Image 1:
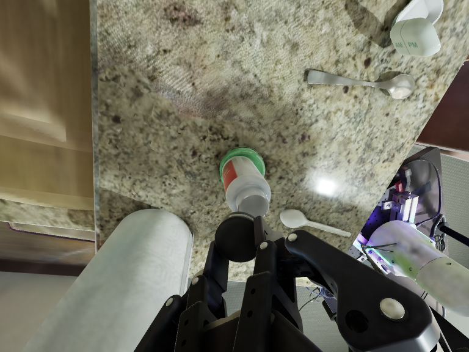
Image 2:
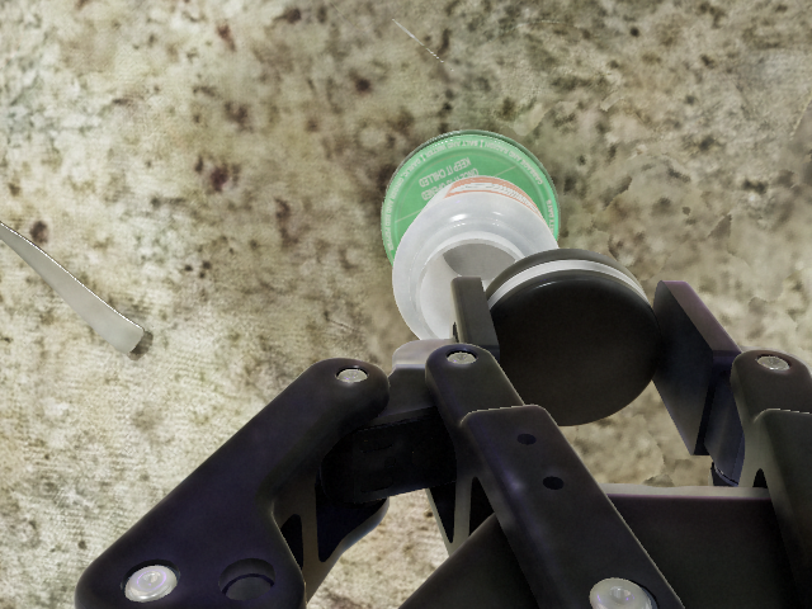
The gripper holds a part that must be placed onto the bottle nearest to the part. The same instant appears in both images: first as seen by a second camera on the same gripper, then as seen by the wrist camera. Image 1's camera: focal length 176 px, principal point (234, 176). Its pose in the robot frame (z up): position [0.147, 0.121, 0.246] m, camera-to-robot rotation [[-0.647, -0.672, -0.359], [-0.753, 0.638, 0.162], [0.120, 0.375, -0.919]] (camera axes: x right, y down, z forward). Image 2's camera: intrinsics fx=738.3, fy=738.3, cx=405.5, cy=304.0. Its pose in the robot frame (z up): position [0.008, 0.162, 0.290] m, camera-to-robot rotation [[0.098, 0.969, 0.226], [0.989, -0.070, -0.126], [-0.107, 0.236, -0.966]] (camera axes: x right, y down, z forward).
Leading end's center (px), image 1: (240, 232)
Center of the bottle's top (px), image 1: (253, 208)
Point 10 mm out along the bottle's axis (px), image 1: (256, 214)
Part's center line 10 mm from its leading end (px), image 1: (238, 238)
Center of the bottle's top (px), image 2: (475, 298)
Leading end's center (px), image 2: (559, 323)
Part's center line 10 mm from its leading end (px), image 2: (566, 348)
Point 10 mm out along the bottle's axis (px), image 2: (474, 307)
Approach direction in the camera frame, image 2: [0.11, -0.24, 0.97]
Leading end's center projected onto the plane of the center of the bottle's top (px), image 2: (552, 302)
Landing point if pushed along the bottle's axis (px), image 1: (236, 218)
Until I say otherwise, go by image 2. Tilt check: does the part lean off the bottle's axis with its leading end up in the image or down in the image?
Up
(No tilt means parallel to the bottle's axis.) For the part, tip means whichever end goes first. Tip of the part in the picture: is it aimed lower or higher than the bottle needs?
higher
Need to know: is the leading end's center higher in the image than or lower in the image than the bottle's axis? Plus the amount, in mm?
Lower, 0.6 mm
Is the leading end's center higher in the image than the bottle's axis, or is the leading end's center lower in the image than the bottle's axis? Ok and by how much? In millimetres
Lower, 0.6 mm
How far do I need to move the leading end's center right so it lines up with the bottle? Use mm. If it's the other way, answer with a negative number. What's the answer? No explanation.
-19.9
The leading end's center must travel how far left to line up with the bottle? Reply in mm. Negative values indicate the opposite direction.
19.9
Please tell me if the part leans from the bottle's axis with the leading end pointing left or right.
Left
